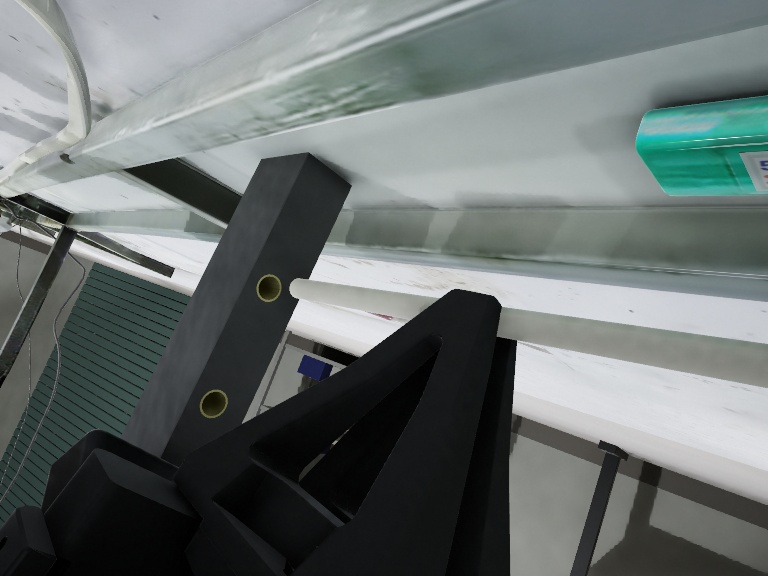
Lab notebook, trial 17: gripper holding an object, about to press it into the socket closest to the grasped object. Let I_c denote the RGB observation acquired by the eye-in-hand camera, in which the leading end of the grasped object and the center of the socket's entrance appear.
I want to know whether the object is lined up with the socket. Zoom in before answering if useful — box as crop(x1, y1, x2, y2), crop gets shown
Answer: crop(220, 200, 360, 340)
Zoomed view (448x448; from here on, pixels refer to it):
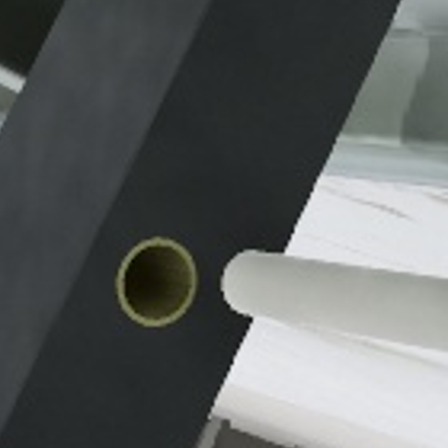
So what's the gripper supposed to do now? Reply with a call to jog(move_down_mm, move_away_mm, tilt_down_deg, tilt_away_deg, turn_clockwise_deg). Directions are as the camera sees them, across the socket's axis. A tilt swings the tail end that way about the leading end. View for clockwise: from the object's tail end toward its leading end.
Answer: jog(2.4, 6.6, 2, -1, 0)
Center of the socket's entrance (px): (157, 282)
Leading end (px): (247, 281)
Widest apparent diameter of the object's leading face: 64 px
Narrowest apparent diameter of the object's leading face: 54 px
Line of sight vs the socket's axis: 29°
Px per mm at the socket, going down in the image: 7.8
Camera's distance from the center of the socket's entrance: 22.7 cm
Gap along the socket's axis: 0.0314 m
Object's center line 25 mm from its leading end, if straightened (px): (376, 310)
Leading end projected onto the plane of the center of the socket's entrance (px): (116, 253)
